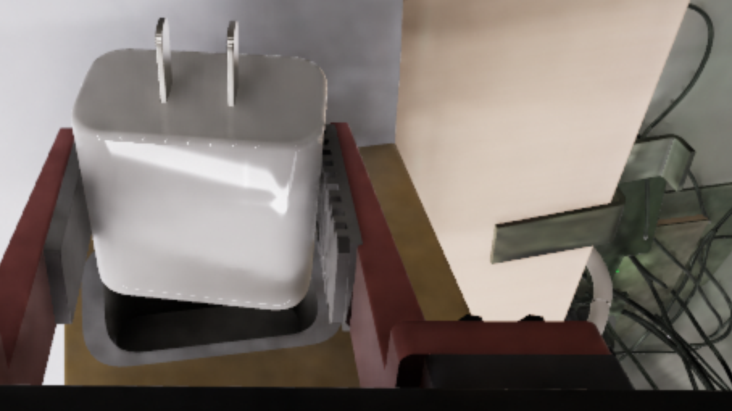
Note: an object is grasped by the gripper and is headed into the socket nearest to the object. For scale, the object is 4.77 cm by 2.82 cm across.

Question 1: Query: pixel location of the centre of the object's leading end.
(206,259)
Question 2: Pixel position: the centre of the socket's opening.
(207,289)
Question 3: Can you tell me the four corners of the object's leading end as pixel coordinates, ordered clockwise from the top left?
(121,209), (312,225), (305,317), (95,295)
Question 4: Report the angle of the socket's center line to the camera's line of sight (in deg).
38 degrees
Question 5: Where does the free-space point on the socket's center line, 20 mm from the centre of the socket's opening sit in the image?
(204,235)
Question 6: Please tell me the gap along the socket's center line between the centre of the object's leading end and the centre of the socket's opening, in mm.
15.5 mm
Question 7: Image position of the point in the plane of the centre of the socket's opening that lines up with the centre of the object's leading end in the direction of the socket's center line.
(209,301)
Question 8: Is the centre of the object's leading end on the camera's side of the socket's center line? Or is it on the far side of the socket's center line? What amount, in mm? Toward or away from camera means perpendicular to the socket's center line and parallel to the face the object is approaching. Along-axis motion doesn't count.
Camera's side, 3.5 mm
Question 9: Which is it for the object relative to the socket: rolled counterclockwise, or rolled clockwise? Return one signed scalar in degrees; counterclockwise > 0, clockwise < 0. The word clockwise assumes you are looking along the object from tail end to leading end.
-15
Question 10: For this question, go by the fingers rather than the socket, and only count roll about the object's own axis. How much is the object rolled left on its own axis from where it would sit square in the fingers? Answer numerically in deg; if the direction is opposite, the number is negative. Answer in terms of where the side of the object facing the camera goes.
8
